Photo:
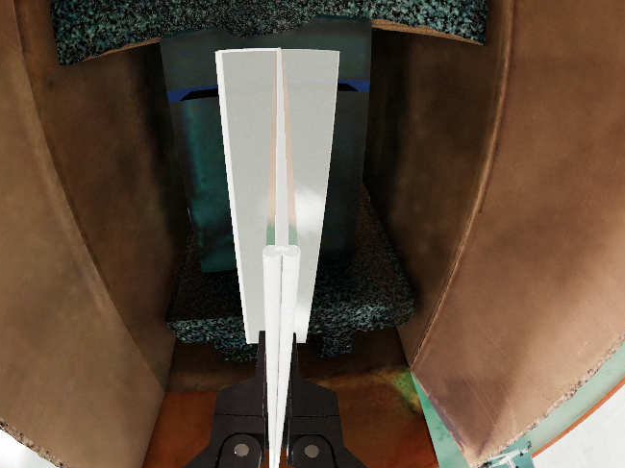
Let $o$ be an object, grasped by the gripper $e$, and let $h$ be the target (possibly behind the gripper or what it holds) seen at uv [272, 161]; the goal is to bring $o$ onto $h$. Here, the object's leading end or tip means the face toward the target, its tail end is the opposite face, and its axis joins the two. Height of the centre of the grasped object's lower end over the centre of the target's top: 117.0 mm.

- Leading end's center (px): [277, 245]
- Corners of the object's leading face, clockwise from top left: [215, 49], [338, 49], [305, 341], [246, 341]
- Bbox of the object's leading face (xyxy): [215, 49, 338, 341]
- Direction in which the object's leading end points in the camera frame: [0.01, -0.76, 0.66]
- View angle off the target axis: 23°
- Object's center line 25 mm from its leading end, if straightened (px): [279, 277]
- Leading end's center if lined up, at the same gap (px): [277, 246]
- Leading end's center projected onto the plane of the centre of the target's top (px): [272, 161]
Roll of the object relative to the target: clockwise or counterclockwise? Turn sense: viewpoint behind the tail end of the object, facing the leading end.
Clockwise
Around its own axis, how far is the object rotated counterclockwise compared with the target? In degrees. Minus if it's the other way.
-2
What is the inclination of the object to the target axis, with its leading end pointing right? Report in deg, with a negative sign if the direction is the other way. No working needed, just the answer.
1
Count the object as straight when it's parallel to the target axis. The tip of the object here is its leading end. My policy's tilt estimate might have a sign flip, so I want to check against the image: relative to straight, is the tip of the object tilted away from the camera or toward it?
The tip is tilted toward the camera.
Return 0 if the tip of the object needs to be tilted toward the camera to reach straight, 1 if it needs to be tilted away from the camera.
1
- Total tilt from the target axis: 7°
